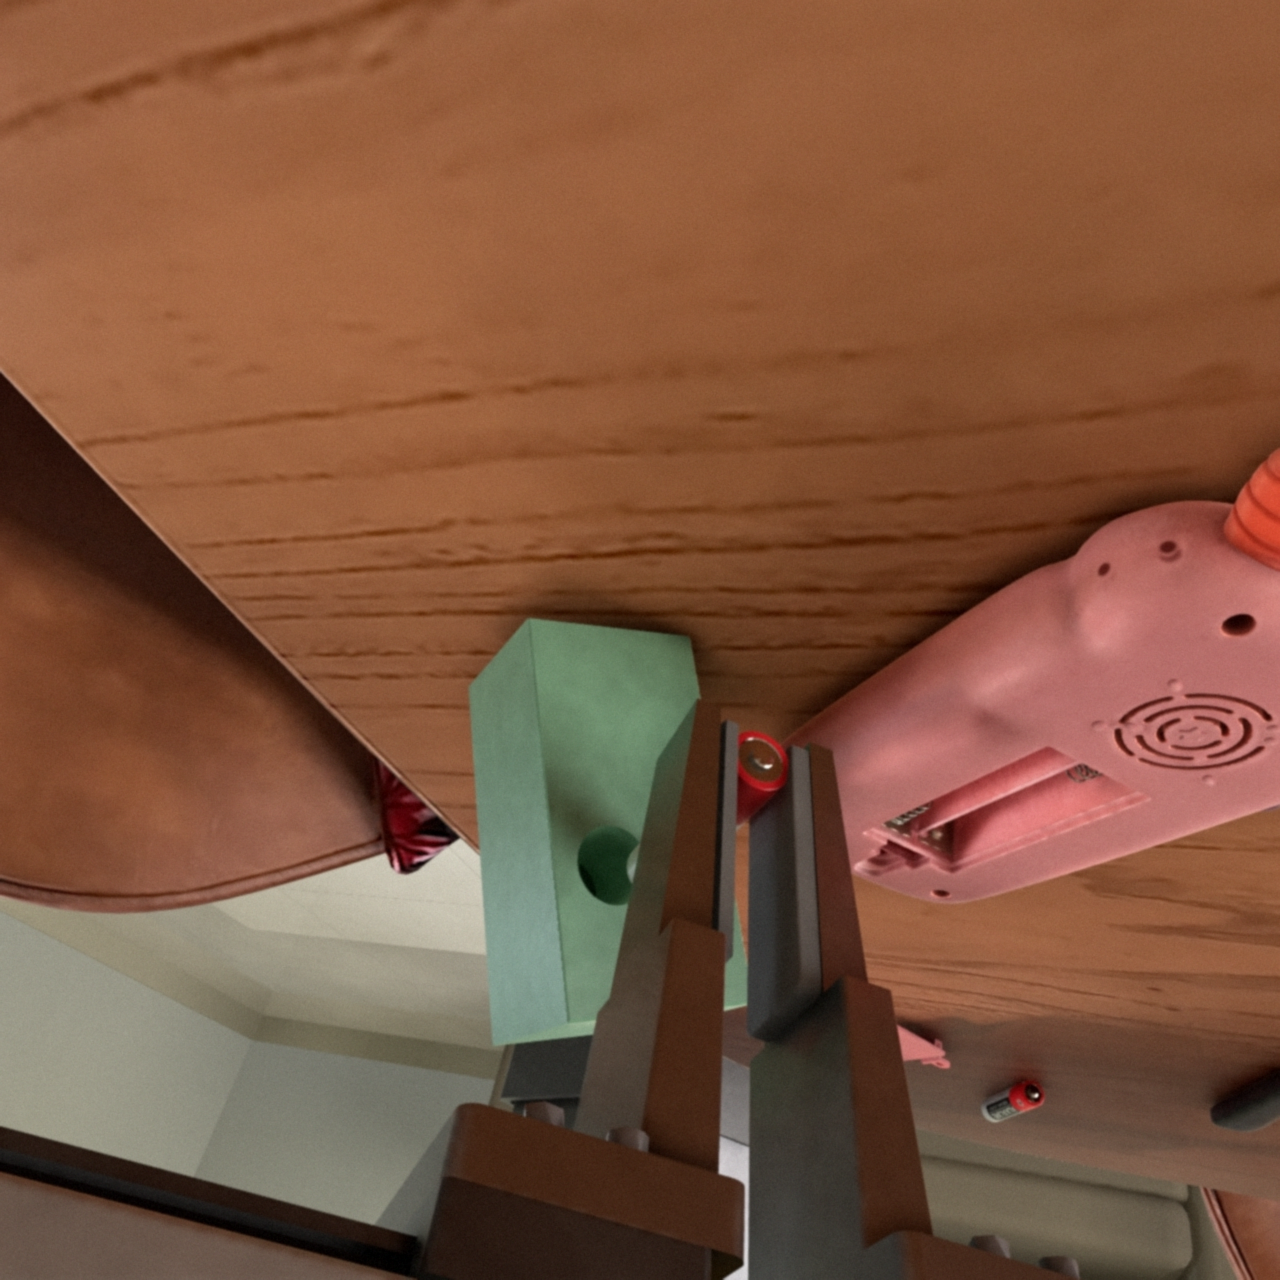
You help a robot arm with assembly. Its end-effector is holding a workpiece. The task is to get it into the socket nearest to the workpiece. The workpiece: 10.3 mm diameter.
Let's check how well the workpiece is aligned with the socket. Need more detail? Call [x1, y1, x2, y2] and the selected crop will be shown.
[540, 760, 750, 970]
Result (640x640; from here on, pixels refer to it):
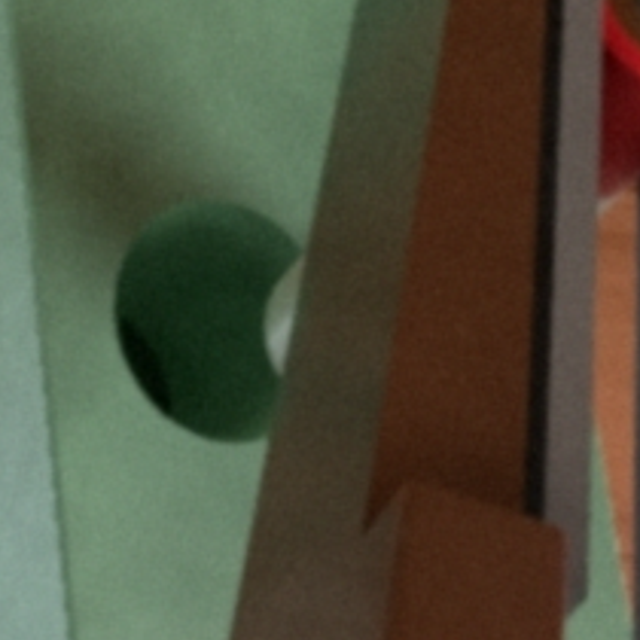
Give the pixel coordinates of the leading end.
[340, 342]
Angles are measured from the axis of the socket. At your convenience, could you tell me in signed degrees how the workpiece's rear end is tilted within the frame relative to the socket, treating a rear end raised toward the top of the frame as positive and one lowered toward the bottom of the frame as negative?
+10°
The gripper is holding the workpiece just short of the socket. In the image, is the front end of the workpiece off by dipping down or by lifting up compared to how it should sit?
down
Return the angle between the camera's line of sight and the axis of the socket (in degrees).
31°
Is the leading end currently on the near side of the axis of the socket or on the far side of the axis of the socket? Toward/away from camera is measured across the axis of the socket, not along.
far side
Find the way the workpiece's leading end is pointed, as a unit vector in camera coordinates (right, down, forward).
[-0.37, 0.57, 0.73]
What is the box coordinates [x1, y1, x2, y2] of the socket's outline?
[114, 200, 331, 442]
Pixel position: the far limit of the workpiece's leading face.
[403, 307]
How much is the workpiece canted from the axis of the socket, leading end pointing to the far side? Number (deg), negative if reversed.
+1
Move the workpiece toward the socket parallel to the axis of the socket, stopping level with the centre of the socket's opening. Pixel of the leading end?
[312, 356]
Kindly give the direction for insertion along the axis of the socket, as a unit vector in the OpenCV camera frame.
[-0.48, 0.43, 0.77]
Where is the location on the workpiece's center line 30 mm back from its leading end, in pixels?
[556, 119]
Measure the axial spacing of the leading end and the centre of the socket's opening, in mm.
3.5 mm
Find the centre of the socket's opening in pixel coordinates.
[224, 319]
